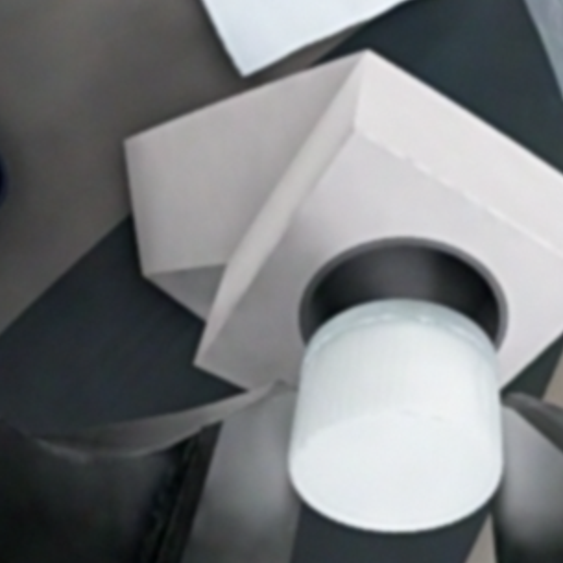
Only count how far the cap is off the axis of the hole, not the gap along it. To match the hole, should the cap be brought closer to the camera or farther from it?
Closer

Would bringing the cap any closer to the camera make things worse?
No

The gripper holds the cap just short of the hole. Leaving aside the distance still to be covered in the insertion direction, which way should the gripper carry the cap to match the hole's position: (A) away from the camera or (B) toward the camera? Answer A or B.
B

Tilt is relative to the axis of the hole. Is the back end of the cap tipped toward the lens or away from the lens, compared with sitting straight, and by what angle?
Away from the lens, 2°

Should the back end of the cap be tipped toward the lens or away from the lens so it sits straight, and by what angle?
Toward the lens, 2°

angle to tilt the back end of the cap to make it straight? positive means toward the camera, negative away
+2°
